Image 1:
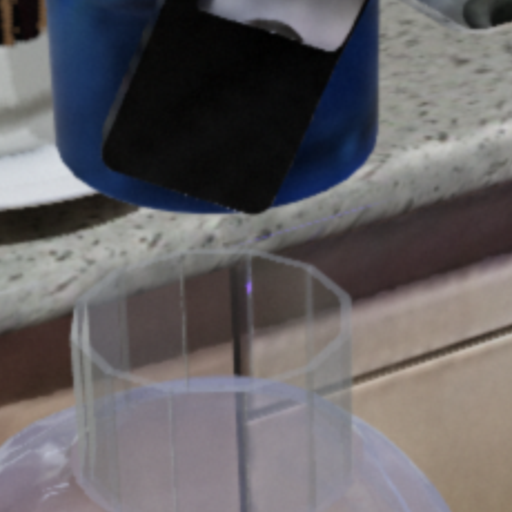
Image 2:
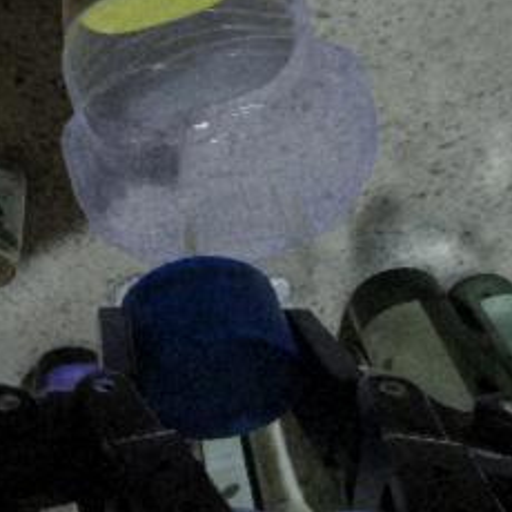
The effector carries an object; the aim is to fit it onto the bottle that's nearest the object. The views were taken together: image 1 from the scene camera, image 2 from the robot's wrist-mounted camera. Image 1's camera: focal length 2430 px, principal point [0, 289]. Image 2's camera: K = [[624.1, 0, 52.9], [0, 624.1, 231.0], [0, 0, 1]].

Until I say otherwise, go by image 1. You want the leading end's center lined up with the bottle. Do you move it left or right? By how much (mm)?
left, 1.7 mm
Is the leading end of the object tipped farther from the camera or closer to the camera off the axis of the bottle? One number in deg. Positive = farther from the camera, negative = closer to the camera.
2
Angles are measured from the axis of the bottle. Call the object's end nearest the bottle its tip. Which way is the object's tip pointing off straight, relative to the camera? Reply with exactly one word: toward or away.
away
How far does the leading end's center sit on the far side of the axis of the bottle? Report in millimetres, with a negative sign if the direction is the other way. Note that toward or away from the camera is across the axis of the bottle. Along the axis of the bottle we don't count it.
19.8
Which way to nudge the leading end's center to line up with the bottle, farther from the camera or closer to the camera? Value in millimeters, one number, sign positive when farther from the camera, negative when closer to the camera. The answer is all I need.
-19.8
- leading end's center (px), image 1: [216, 141]
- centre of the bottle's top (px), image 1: [210, 317]
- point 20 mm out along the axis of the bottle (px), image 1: [204, 177]
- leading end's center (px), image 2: [195, 309]
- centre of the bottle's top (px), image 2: [256, 274]
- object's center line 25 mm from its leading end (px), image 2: [214, 389]
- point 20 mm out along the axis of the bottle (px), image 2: [273, 329]
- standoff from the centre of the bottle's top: 14.9 mm
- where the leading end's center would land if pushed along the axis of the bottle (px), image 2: [187, 269]
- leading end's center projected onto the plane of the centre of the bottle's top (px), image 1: [219, 240]
